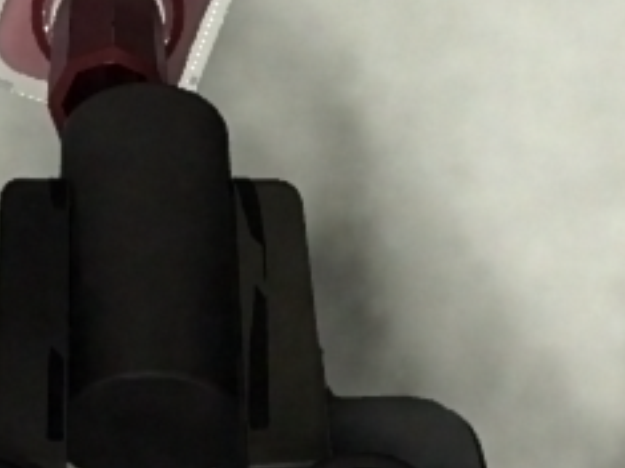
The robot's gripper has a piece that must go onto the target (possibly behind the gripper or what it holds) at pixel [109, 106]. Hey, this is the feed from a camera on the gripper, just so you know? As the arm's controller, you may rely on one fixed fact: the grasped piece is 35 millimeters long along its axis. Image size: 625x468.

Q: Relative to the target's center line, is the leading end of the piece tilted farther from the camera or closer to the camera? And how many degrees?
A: closer, 26 degrees
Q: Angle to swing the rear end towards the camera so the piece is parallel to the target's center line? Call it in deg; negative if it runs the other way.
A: 26
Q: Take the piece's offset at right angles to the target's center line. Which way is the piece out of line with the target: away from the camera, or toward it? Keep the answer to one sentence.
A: It is out of line away from the camera.
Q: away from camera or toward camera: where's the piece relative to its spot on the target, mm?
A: away from camera, 2.1 mm
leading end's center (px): (144, 139)
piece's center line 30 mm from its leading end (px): (149, 389)
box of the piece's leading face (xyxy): [61, 79, 228, 195]
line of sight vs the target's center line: 20 degrees
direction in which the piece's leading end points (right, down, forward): [-0.06, -0.64, 0.77]
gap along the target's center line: 4.4 mm
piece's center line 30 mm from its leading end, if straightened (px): (153, 266)
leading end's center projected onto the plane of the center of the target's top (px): (144, 123)
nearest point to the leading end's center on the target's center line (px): (109, 121)
